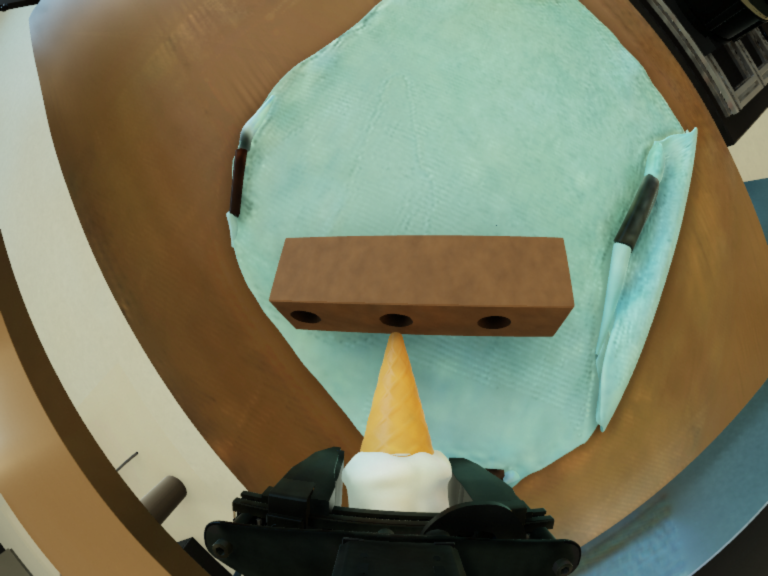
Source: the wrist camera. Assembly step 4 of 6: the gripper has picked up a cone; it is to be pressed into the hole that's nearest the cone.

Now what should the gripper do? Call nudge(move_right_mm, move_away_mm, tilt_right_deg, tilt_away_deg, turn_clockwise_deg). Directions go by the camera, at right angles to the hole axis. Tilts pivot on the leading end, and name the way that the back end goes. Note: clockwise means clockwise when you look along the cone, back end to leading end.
nudge(-0.3, -7.6, -6, 3, 0)
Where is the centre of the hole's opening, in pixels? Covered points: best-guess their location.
[396, 320]
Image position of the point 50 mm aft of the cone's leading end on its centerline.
[396, 447]
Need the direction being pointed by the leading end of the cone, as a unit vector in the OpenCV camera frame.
[0.00, -0.86, 0.51]
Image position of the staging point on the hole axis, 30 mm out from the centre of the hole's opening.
[389, 390]
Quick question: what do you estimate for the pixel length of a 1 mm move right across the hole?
2.4
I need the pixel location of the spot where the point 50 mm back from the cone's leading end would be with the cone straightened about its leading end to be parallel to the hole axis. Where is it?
[384, 447]
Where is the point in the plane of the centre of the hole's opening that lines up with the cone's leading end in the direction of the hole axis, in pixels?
[396, 327]
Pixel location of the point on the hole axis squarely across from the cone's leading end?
[395, 326]
